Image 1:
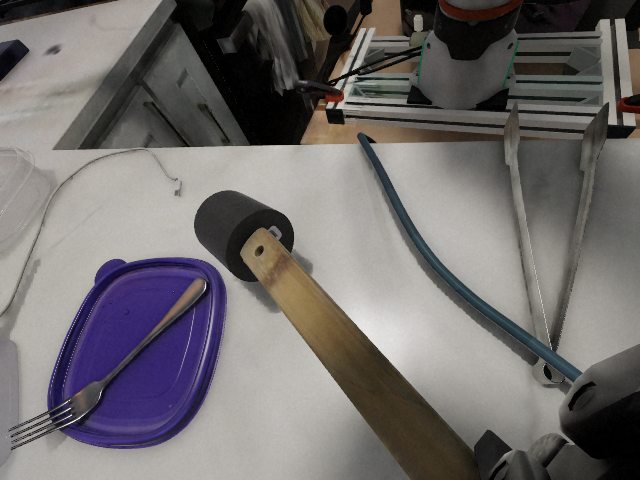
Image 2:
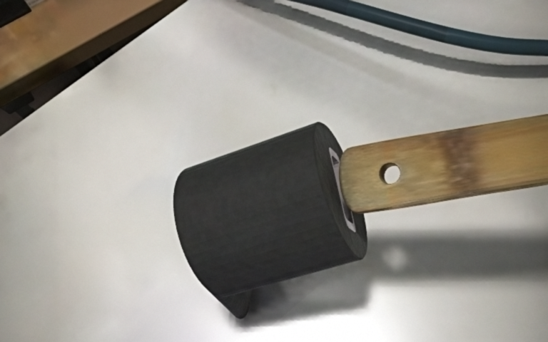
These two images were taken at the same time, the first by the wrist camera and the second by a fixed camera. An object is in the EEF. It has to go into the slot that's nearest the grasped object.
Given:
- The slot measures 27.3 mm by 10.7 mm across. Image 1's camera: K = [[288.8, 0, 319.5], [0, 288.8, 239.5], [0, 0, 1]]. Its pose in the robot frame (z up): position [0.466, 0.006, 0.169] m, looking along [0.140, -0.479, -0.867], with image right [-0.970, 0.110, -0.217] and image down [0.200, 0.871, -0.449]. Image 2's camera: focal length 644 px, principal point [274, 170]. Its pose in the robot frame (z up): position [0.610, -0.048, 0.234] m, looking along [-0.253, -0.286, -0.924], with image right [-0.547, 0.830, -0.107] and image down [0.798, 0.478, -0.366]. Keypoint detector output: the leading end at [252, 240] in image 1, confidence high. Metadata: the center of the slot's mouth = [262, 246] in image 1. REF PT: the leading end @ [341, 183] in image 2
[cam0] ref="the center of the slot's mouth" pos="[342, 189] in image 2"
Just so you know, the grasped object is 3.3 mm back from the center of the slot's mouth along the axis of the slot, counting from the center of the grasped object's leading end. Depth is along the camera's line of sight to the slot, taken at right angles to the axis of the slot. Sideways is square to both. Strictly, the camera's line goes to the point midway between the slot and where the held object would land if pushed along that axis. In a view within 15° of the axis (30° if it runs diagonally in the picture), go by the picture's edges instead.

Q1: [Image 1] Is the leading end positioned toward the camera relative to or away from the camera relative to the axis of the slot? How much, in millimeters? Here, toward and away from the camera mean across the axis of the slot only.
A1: 13.5 mm toward

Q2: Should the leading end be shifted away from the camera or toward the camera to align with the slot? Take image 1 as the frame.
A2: away
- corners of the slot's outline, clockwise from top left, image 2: [330, 153], [339, 162], [353, 224], [345, 218]
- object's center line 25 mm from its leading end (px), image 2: [407, 172]
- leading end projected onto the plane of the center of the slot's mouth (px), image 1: [249, 238]
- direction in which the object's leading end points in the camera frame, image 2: [-0.92, 0.16, 0.36]
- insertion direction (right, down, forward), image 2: [-0.90, 0.30, 0.31]
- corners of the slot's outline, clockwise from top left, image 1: [271, 228], [279, 237], [254, 265], [245, 257]

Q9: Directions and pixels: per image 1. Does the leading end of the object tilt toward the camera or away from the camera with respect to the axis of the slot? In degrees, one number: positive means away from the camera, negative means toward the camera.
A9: +1

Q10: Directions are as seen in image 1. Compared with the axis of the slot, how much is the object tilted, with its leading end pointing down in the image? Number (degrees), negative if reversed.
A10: -9

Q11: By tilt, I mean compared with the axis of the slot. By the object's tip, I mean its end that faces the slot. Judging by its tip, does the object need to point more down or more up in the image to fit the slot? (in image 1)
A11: down
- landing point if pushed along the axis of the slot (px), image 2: [332, 185]
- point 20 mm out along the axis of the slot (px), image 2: [391, 174]

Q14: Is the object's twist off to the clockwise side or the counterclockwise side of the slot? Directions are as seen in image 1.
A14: counterclockwise

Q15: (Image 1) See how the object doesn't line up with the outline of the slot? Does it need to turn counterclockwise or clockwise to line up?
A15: clockwise
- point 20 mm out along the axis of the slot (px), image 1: [278, 257]
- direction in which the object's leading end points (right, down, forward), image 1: [-0.55, -0.45, 0.71]
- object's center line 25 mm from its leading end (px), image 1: [267, 258]

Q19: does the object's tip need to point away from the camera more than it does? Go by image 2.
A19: no
